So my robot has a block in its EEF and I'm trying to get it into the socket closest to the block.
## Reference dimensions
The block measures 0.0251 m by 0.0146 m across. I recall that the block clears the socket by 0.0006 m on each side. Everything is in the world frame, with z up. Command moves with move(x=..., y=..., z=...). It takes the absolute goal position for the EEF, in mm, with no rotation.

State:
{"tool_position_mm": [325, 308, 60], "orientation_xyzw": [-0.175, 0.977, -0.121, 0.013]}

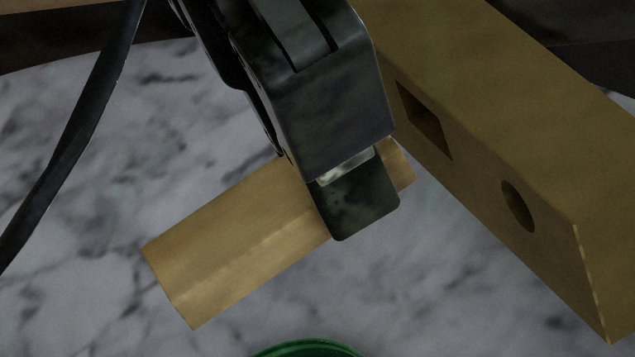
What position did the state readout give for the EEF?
[325, 308, 60]
